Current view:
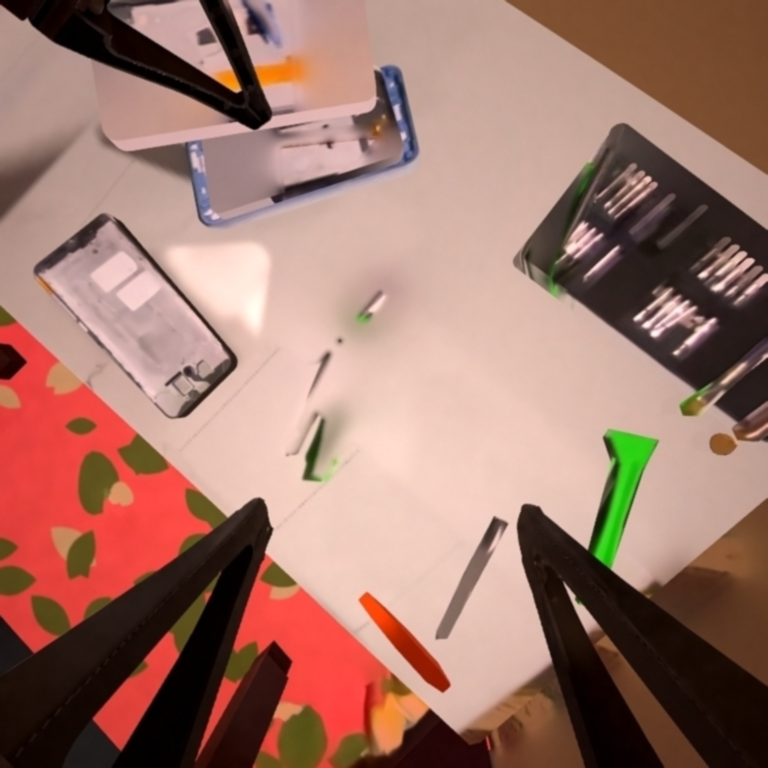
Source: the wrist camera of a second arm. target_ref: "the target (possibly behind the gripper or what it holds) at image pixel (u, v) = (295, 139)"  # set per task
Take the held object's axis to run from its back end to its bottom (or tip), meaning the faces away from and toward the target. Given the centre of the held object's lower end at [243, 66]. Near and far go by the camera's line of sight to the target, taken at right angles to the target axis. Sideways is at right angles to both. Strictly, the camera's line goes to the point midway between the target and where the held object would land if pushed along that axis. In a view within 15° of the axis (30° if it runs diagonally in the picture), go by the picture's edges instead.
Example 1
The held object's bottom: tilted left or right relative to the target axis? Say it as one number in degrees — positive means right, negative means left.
-7.3

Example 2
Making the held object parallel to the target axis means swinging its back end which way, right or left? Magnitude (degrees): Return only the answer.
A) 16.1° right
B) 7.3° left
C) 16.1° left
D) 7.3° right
B

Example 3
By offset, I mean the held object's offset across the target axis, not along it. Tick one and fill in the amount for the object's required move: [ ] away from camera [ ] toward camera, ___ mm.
Toward camera, 8 mm

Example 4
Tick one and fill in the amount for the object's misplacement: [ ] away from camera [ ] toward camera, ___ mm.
Away from camera, 8 mm

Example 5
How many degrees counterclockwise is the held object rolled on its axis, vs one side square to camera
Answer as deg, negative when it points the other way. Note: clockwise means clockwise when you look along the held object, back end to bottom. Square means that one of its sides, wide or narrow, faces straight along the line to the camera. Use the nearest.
-8.2
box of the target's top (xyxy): [200, 65, 400, 211]
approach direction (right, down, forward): [0.08, 0.03, 1.00]
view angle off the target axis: 47.9°
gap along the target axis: 42 mm
